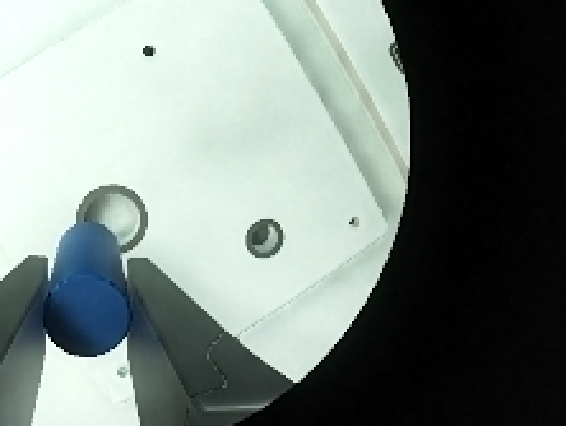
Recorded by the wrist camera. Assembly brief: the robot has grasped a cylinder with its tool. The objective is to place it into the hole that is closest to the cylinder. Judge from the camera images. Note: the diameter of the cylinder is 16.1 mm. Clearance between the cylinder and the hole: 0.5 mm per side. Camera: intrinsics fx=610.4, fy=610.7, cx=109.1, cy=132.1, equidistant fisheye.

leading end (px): (88, 251)
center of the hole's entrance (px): (112, 220)
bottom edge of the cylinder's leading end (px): (88, 281)
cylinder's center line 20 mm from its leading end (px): (88, 273)
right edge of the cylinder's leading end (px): (120, 251)
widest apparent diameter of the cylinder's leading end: 63 px
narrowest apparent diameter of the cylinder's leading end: 60 px
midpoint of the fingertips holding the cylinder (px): (79, 279)
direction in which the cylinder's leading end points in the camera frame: [-0.03, -0.05, 1.00]
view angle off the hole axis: 10.7°
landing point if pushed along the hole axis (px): (89, 227)

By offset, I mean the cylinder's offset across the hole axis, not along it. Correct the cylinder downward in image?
No

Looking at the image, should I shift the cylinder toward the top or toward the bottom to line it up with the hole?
Shift it toward the top of the image.

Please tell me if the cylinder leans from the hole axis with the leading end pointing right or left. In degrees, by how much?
left, 0.1°
